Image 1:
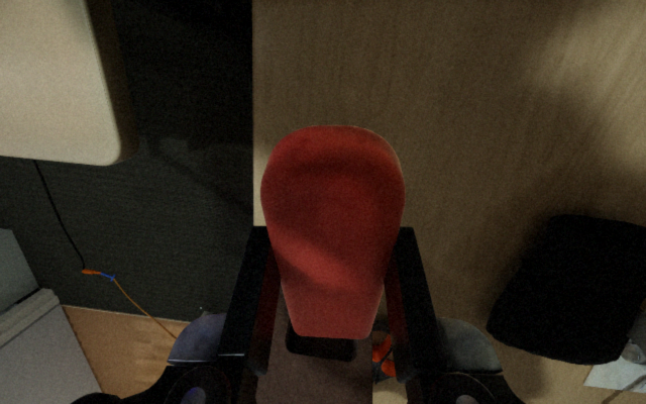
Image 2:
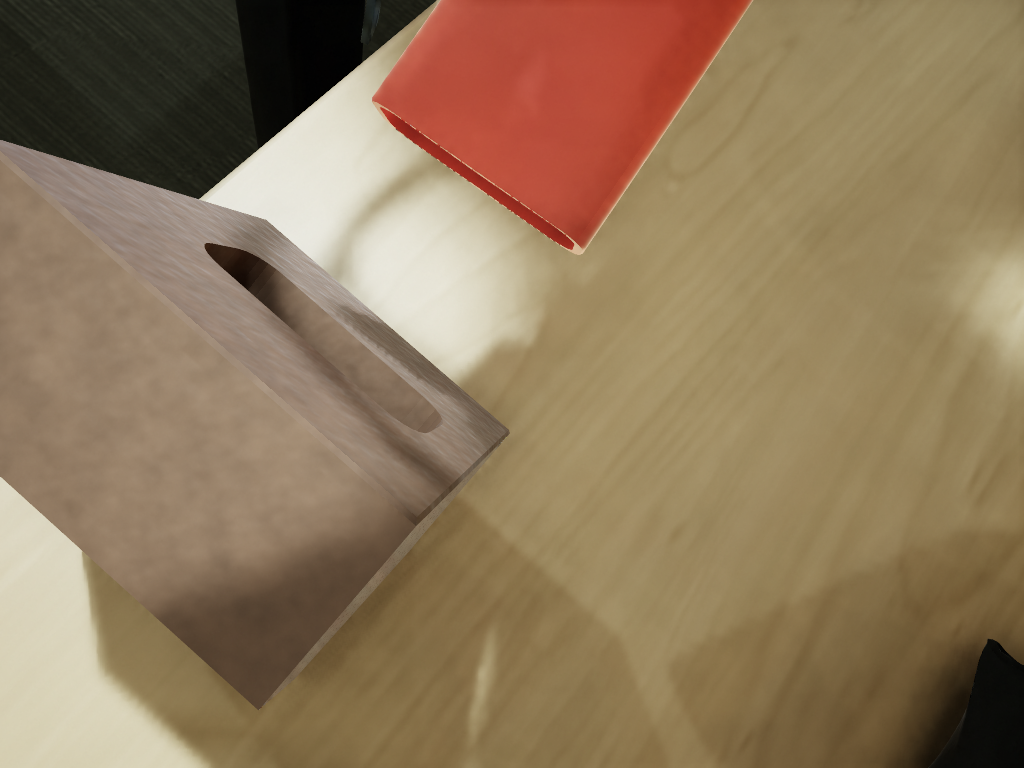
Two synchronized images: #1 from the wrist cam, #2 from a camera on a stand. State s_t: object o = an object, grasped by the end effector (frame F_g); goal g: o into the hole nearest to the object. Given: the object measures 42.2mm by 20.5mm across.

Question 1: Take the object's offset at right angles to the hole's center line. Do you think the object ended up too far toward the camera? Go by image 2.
No
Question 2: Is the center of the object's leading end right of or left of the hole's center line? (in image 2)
Right
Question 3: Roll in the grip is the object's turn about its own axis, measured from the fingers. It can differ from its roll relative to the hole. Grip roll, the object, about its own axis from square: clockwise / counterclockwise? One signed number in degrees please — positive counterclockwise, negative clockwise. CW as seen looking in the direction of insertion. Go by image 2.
-1
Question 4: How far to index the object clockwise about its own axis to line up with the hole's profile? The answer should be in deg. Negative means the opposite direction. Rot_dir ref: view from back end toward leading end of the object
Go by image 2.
+4
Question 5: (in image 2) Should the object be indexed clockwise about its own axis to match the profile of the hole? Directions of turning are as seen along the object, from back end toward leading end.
Yes
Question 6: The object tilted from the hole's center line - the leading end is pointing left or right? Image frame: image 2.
Right
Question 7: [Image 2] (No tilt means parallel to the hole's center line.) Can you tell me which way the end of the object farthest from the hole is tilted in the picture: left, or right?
Left
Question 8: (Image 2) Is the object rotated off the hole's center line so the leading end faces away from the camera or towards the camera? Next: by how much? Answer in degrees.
6 deg towards
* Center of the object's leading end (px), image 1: (331, 317)
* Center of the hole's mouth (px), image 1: (322, 334)
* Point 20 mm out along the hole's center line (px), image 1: (324, 328)
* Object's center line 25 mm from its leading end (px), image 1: (331, 299)
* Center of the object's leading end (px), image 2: (478, 182)
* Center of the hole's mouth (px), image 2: (329, 336)
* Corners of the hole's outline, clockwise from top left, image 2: (188, 238), (257, 252), (450, 420), (417, 438)
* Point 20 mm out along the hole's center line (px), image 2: (403, 245)
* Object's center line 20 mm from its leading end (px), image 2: (546, 83)
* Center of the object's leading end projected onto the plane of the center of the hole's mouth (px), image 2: (345, 345)
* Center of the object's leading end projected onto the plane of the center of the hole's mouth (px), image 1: (326, 330)
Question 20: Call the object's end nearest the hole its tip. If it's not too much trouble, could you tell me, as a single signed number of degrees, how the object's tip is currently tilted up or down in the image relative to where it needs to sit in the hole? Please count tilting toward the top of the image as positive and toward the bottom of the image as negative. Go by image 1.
-6°
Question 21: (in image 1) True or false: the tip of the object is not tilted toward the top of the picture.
True
